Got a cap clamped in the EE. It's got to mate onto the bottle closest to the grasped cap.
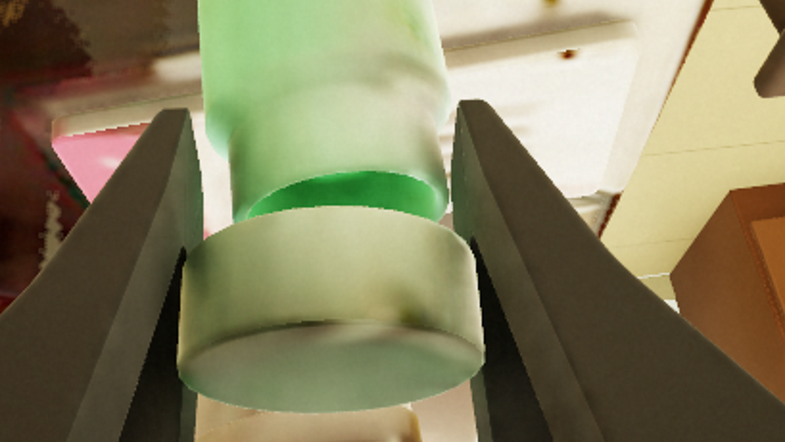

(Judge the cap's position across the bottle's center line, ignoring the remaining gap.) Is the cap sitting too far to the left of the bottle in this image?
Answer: Yes

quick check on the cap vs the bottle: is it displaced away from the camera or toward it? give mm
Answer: toward the camera, 7.9 mm

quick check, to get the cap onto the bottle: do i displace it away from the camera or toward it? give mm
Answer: away from the camera, 7.9 mm

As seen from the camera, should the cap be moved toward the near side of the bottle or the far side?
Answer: far

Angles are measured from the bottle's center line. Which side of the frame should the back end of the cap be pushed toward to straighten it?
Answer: Right
